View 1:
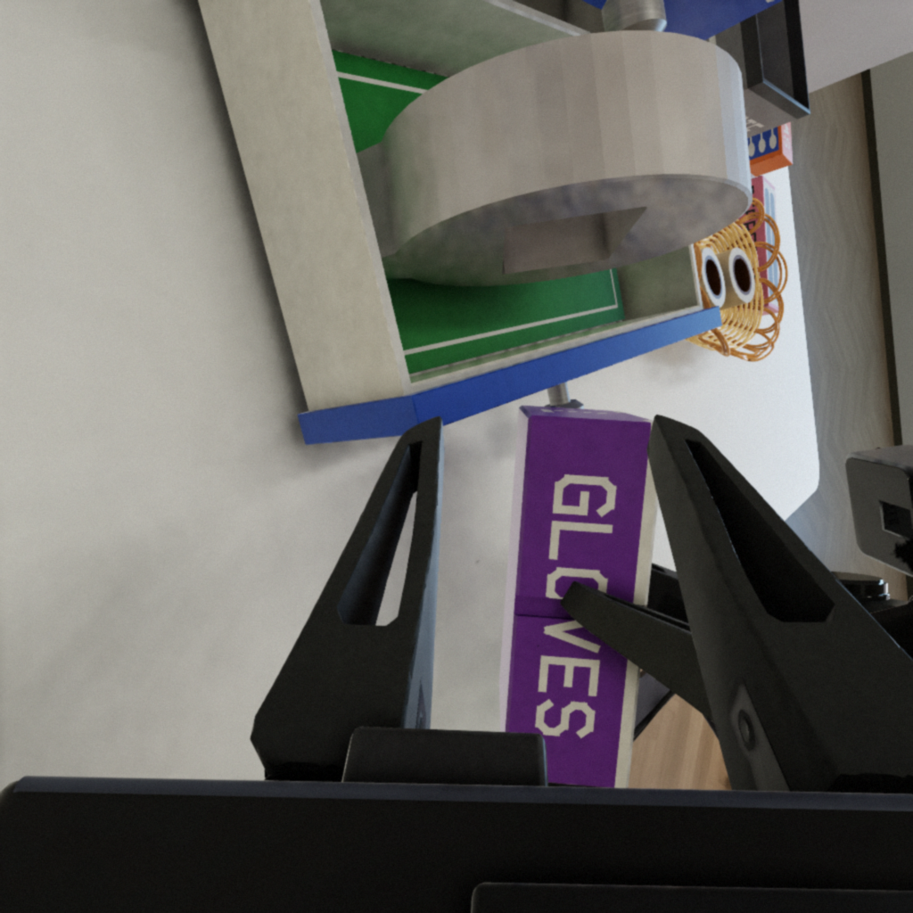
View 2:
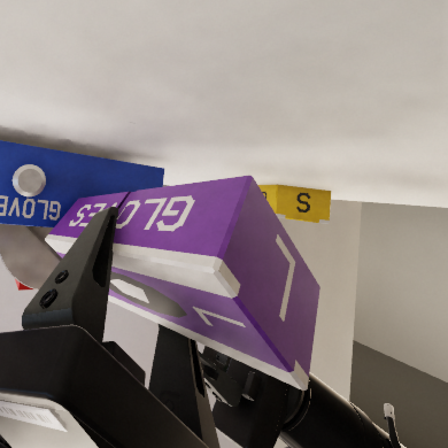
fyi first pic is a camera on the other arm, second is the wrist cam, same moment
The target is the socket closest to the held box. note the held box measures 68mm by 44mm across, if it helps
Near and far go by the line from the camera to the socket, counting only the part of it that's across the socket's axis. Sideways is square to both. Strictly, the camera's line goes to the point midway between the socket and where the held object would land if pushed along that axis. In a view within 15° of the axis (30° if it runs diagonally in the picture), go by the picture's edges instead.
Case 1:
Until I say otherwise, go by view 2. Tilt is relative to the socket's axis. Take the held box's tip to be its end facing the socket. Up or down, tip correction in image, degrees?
Up 11°
